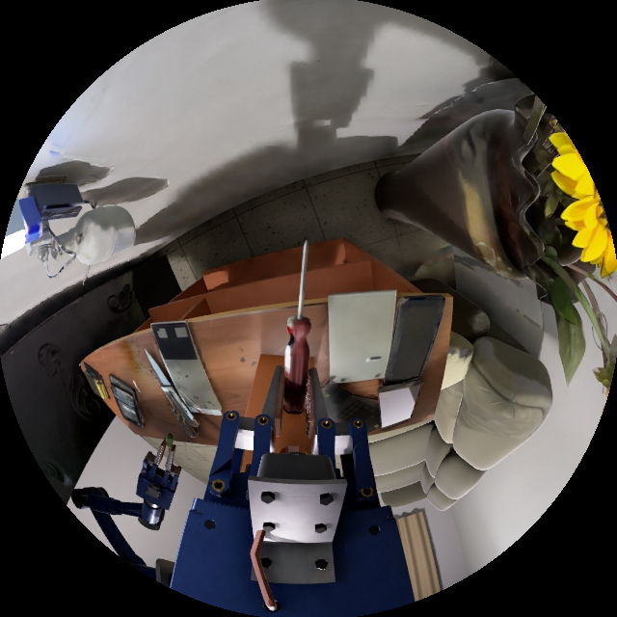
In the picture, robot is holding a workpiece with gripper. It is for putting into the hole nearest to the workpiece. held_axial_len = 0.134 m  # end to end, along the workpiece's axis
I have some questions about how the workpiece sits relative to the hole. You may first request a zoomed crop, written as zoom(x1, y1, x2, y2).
zoom(220, 330, 350, 460)
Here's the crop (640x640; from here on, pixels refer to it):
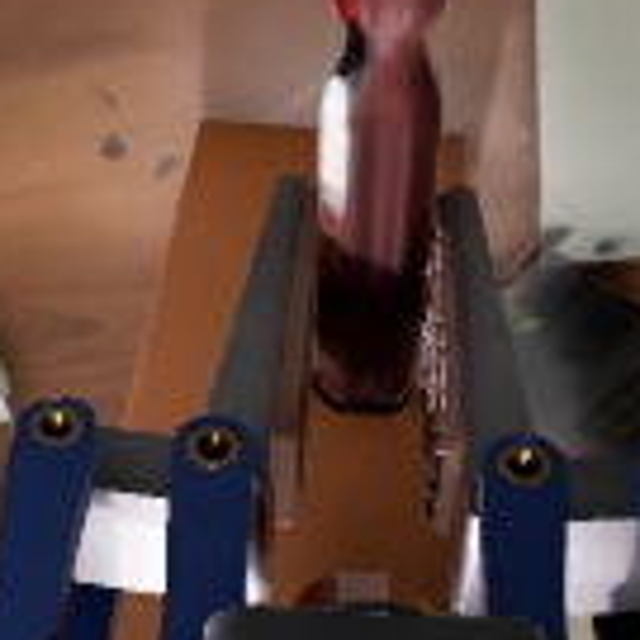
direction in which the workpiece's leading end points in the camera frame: [-0.08, 0.93, 0.35]
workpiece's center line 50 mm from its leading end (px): [381, 142]
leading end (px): [366, 369]

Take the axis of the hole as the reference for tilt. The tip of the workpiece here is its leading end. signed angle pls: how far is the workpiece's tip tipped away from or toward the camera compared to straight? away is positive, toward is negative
-4.6°
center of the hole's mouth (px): [368, 368]

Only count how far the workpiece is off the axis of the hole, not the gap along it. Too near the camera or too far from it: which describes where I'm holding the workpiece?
Too near the camera.

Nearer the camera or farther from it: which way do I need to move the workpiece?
Farther from it.
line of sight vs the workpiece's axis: 43.7°
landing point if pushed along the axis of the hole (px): [365, 385]
